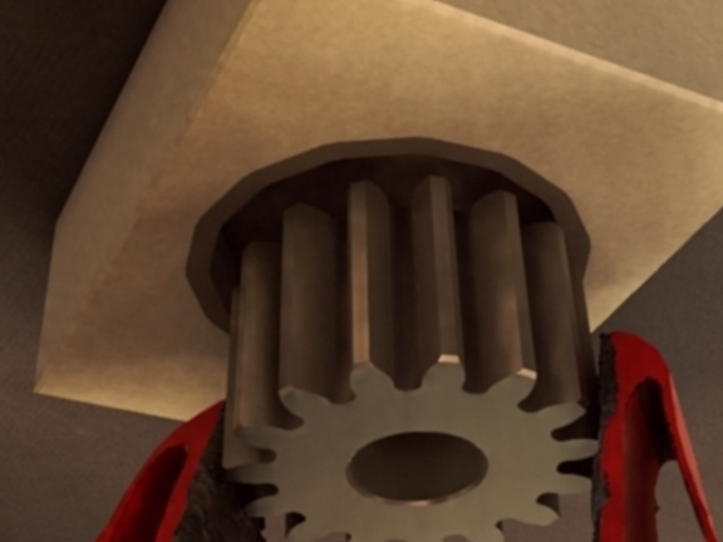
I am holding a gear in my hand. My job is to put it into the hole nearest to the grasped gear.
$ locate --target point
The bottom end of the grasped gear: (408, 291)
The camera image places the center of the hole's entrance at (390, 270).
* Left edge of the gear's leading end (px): (233, 300)
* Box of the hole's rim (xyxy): [209, 155, 565, 366]
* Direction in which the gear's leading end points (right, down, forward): [-0.08, -0.75, 0.65]
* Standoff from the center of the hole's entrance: 3 mm
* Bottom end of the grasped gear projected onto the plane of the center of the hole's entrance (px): (407, 269)
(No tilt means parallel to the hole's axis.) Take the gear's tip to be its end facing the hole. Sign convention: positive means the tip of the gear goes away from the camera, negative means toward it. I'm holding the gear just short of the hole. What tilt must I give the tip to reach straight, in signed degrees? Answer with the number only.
-3
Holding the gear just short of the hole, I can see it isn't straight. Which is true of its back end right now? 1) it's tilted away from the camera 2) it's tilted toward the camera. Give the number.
2
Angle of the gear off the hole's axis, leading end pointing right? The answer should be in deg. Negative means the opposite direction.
0
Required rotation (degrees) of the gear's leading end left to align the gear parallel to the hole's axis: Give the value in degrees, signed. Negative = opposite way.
0
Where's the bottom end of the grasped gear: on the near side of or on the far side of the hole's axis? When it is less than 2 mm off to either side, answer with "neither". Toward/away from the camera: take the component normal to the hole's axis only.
neither
